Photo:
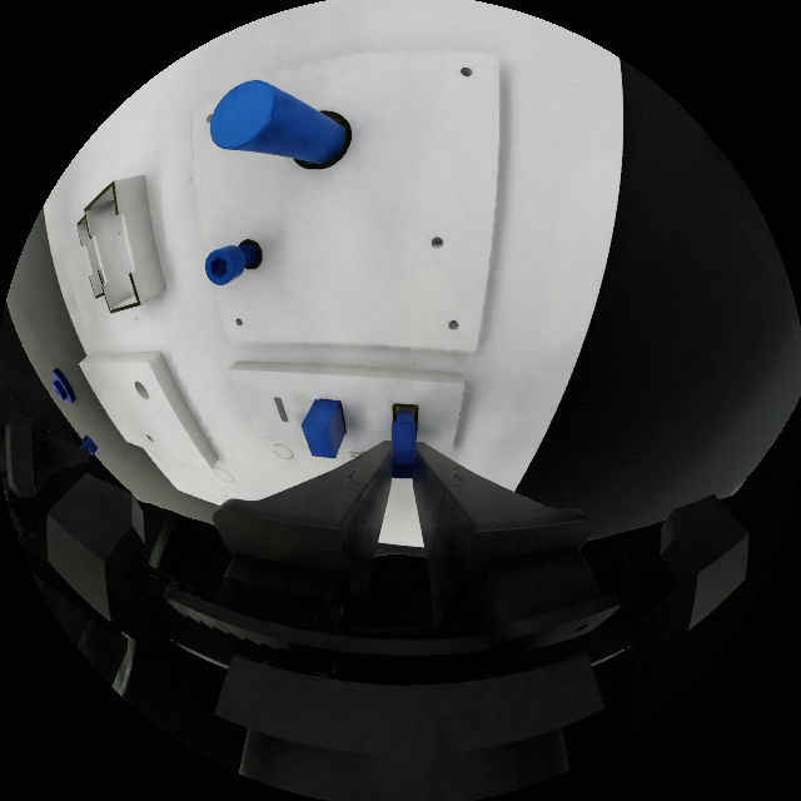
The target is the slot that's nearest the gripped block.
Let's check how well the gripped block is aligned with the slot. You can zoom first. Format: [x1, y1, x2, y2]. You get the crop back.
[340, 380, 470, 510]
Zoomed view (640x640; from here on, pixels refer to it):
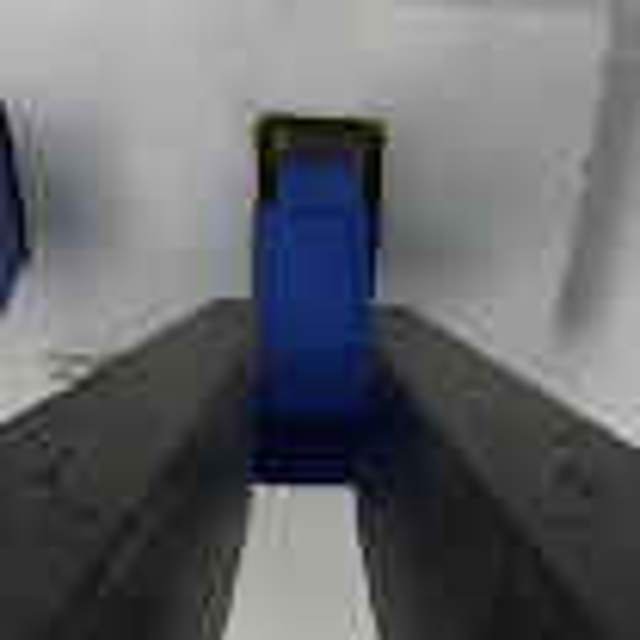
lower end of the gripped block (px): [311, 228]
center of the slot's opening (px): [318, 212]
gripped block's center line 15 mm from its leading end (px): [308, 347]
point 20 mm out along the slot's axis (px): [293, 377]
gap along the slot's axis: 2 mm
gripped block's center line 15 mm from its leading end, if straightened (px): [292, 351]
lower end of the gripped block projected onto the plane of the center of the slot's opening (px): [314, 211]
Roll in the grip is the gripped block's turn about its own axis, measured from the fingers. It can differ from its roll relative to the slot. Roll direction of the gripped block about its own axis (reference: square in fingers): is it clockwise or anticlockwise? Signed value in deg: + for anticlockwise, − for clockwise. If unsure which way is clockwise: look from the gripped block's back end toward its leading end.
+1
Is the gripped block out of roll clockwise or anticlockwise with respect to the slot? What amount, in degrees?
0°
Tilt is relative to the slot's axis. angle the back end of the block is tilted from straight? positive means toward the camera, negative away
+3°
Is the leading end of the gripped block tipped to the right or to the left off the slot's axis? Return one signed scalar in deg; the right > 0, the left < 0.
-5
